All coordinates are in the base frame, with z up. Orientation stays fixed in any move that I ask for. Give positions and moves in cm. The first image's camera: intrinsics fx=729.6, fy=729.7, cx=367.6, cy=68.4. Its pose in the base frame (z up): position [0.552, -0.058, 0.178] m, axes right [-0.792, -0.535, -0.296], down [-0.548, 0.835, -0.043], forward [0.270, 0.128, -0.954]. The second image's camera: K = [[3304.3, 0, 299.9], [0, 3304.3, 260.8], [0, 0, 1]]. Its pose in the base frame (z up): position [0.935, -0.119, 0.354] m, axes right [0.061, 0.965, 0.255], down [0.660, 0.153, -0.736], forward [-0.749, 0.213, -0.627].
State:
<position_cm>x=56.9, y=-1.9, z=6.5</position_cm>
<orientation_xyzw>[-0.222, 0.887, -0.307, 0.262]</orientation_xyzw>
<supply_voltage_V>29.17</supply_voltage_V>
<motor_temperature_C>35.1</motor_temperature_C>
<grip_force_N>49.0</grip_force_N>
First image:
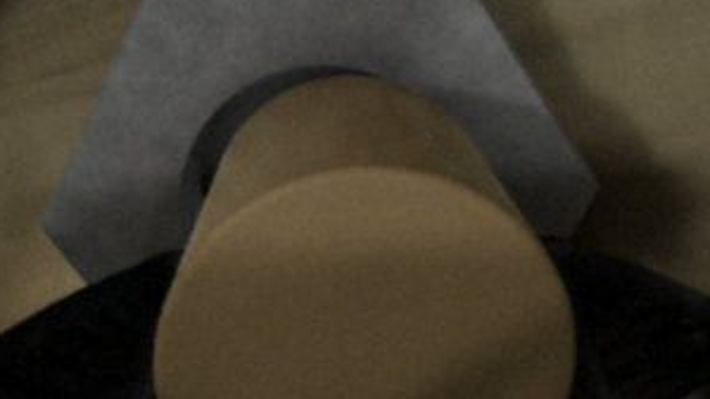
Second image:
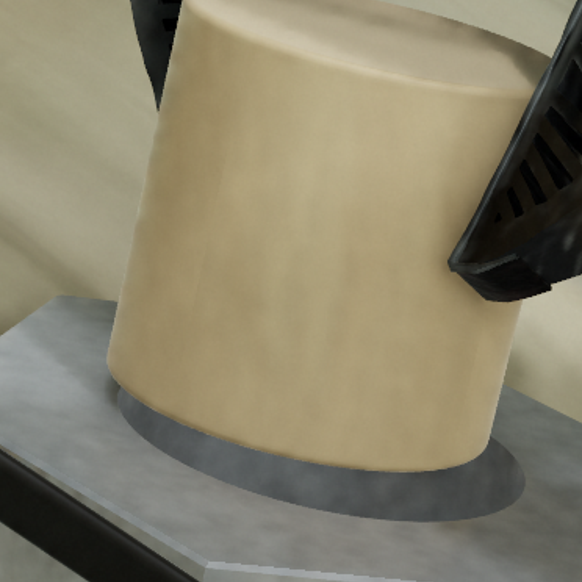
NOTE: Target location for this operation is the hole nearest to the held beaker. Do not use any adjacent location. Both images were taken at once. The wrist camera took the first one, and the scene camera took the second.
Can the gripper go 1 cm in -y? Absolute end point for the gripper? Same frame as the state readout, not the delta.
x=56.9, y=-2.9, z=6.5

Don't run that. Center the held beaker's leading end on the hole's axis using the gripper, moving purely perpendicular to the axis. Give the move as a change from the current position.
x=0.4, y=0.4, z=0.2
